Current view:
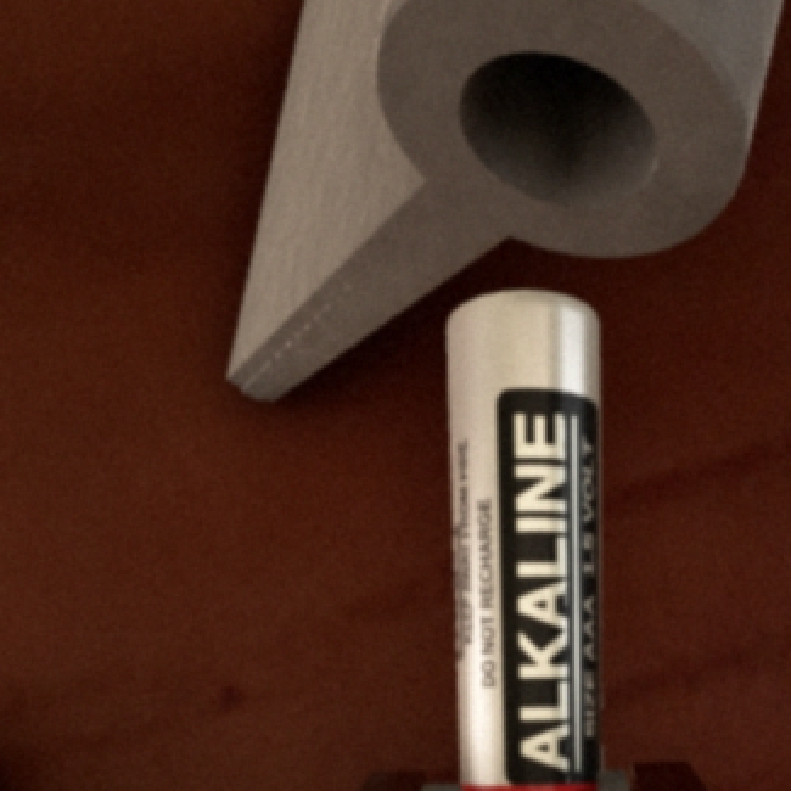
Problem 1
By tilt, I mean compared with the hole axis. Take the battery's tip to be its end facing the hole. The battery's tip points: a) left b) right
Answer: a
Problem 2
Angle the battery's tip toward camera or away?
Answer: away
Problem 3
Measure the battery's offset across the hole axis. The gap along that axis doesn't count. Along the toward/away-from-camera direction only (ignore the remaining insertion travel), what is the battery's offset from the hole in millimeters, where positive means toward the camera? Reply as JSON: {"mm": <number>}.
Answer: {"mm": -2.6}
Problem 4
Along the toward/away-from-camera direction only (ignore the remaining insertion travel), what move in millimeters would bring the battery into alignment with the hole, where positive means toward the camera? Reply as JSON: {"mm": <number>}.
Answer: {"mm": 2.6}
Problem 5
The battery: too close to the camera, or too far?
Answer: Too far
